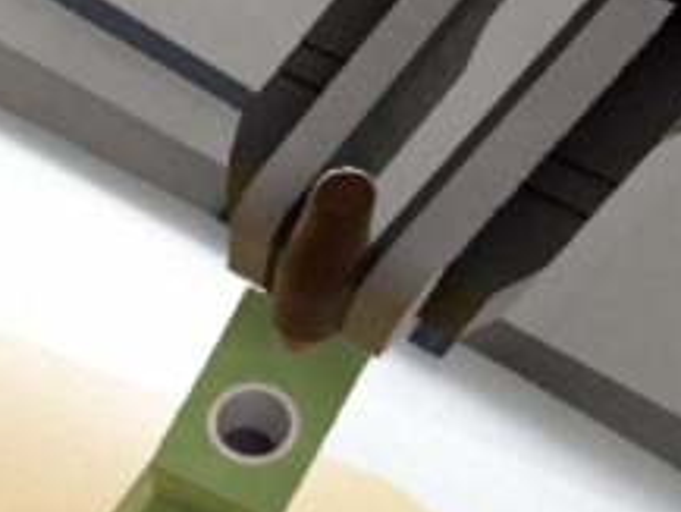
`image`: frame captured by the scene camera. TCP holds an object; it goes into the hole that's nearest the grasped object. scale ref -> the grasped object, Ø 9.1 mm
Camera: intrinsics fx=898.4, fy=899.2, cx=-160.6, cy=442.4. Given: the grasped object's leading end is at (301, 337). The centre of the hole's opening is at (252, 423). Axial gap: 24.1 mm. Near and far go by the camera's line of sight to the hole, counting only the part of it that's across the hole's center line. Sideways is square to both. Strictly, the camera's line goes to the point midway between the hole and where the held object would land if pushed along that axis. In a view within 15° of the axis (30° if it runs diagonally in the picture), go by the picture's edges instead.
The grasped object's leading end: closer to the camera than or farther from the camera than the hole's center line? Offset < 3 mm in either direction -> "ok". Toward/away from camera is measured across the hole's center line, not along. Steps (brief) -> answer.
Leading end at (301, 337), hole at (252, 423)
Gap along the axis ≈ 24.1 mm
Pushed straight in, it lands at (285, 386)
Its miss has a component of 43.2 px farther from the camera
Scale that way ≈ 5.97 px/mm
Offset = 43.2 / 5.97 = 7.2 mm
So: farther
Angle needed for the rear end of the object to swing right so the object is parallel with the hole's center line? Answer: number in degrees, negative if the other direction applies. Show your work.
Leading end at (301, 337)
30 mm back along its center line: (327, 249)
If it were straight, that would be at (331, 246)
The difference has a component of 2.4 px left
At about 10.24 px/mm, that's 2.4 / 10.24 = 0.2 mm
Its rear end leans asin(0.2 / 30) = 0° that way
So: 0
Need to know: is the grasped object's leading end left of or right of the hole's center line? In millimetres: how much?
3.1 mm right
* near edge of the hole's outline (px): (243, 455)
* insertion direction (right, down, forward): [0.36, 0.22, 0.91]
